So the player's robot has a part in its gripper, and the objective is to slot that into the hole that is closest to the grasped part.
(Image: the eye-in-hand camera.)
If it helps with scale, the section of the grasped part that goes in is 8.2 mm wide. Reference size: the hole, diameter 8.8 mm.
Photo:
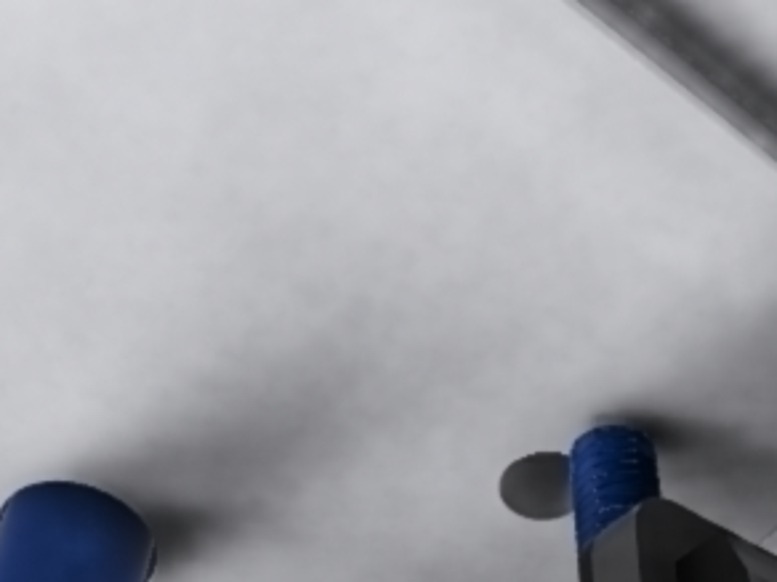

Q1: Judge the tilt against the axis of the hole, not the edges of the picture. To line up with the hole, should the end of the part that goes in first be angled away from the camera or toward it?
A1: away

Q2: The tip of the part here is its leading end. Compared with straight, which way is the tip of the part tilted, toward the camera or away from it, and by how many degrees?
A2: Toward the camera, 11°

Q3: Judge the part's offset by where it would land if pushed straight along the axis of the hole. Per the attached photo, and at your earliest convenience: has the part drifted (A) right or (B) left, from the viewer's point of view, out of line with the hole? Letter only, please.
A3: A

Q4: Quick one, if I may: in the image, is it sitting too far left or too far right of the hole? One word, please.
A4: right

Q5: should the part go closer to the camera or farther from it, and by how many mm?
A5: farther from the camera, 5.3 mm

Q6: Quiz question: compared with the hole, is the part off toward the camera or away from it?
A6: Toward it

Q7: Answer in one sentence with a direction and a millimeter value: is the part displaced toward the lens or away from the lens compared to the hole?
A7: It is displaced 5.3 mm toward the lens.
